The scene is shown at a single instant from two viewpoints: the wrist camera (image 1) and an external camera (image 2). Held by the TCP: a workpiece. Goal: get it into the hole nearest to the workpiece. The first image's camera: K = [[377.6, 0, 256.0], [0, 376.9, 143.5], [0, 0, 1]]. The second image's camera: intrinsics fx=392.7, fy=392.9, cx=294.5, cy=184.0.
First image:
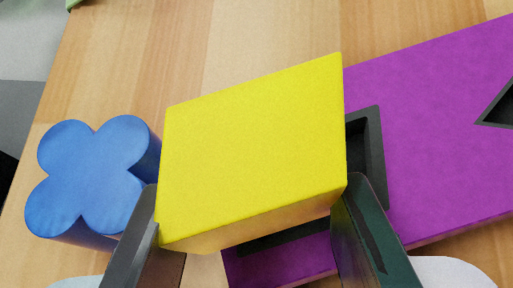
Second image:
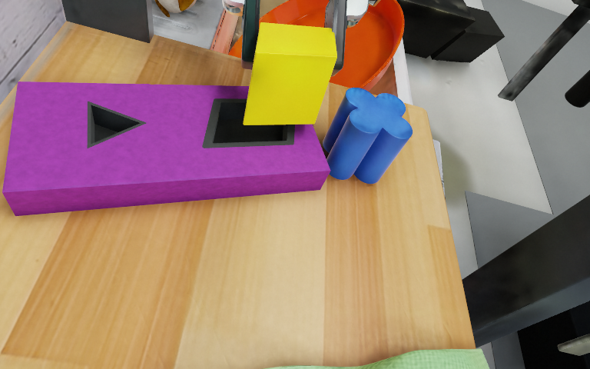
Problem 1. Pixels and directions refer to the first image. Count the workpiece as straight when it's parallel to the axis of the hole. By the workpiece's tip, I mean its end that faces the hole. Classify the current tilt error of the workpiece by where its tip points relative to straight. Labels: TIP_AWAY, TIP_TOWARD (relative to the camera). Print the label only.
TIP_AWAY

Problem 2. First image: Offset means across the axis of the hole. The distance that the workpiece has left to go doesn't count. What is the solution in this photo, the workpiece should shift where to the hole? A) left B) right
B

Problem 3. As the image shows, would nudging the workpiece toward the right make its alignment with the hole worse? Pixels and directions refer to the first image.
No

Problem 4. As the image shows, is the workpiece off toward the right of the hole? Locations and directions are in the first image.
No

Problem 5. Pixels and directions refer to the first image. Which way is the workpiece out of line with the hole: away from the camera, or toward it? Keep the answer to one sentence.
It is out of line toward the camera.

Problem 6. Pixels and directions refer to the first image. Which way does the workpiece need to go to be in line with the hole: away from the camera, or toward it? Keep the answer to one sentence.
It needs to go away from the camera.
